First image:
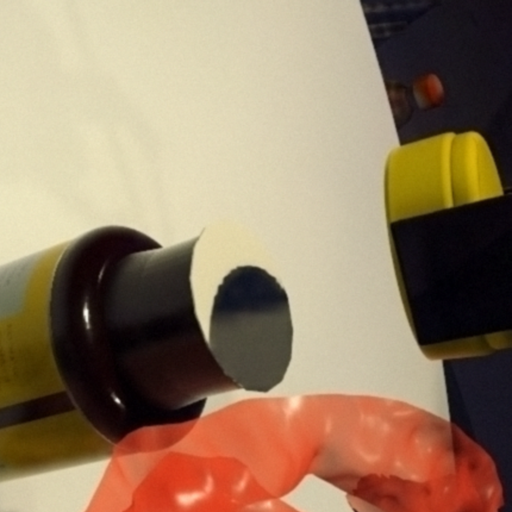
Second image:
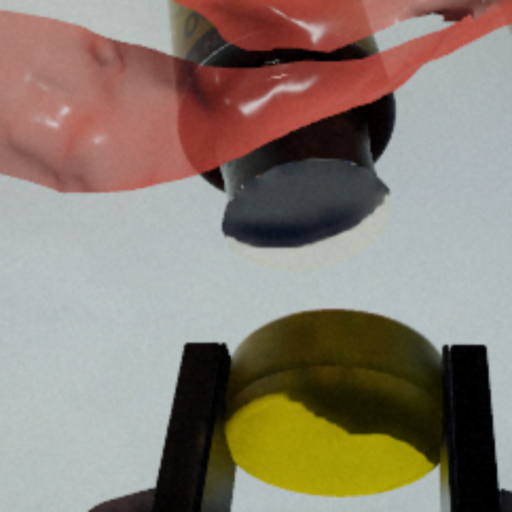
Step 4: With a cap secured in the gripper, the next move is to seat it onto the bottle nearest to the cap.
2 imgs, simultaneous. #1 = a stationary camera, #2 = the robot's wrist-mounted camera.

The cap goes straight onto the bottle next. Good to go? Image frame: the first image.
No. Swing the cap's back end 5° toward the top of the picture and 12° nearer to the camera, pivoting on its leading end. Then push it straight on.

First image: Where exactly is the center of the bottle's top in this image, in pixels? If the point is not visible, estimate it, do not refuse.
(244, 305)

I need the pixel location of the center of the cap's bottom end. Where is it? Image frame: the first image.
(414, 254)

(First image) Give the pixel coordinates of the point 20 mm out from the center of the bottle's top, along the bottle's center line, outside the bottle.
(332, 279)

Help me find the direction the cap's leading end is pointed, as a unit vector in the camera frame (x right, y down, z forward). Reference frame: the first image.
[-0.88, 0.16, 0.45]

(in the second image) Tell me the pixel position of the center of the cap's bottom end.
(338, 375)

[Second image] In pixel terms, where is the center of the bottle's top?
(308, 220)

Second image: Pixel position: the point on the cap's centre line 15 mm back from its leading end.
(335, 448)

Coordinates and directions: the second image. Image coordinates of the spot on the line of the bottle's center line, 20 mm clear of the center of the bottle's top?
(324, 298)

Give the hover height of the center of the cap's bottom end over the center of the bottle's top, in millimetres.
37.1 mm

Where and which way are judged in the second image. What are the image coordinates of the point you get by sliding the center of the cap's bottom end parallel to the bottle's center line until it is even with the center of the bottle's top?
(307, 221)

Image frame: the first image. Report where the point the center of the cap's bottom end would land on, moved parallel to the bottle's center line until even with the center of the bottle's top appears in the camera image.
(245, 303)
